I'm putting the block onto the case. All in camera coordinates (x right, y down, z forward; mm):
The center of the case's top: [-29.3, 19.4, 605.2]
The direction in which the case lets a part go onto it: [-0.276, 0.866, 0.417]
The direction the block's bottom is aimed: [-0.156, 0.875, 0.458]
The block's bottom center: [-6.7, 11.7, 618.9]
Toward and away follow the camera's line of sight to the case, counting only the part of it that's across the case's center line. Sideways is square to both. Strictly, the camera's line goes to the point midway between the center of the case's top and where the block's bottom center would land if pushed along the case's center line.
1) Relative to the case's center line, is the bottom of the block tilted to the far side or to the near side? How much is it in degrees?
far side, 3°

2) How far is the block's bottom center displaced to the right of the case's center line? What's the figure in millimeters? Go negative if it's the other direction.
+19.6

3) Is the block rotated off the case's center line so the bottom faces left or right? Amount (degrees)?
right, 7°

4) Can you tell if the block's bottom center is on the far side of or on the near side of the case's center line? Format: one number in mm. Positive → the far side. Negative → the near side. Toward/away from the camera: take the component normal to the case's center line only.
+18.0
